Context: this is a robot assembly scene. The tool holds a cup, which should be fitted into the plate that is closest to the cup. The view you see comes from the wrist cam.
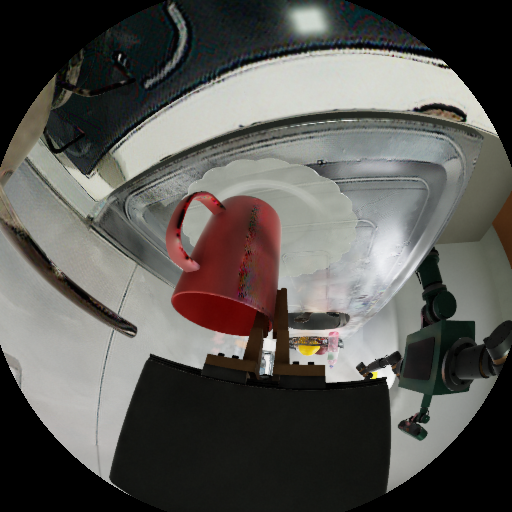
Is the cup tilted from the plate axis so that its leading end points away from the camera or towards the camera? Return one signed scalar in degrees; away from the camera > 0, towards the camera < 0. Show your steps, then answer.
Leading end at (246, 223)
50 mm back along its center line: (235, 259)
If it were straight, that would be at (238, 265)
The difference has a component of 4.6 px towards the camera
At about 0.52 px/mm, that's 4.6 / 0.52 = 8.8 mm
Its back end leans asin(8.8 / 50) = 10° that way, so its leading end points away from the camera
=> 10
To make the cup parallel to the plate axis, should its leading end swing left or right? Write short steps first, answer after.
Leading end at (246, 223)
50 mm back along its center line: (235, 259)
If it were straight, that would be at (238, 265)
The difference has a component of 2.5 px left
At about 1.11 px/mm, that's 2.5 / 1.11 = 2.3 mm
Its back end leans asin(2.3 / 50) = 3° that way, so its leading end points right
=> Left
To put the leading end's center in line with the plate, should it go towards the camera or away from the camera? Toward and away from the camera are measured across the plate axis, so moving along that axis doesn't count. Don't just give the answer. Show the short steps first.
Leading end at (246, 223), plate at (266, 239)
Gap along the axis ≈ 7.4 mm
Pushed straight in, it lands at (247, 218)
Its miss has a component of 17.4 px towards the camera
Scale that way ≈ 0.54 px/mm
Offset = 17.4 / 0.54 = 32.2 mm
=> Away
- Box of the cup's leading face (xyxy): [213, 194, 280, 247]
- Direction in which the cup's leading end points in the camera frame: [0.15, -0.74, 0.65]
